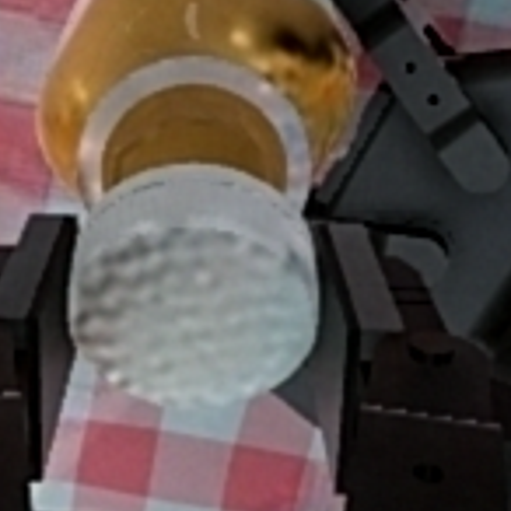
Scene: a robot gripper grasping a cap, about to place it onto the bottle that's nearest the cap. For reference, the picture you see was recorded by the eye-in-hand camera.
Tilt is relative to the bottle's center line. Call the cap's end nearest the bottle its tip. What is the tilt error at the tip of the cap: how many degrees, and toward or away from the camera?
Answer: 12° toward the camera
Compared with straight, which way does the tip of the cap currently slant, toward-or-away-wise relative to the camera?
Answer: Toward the camera
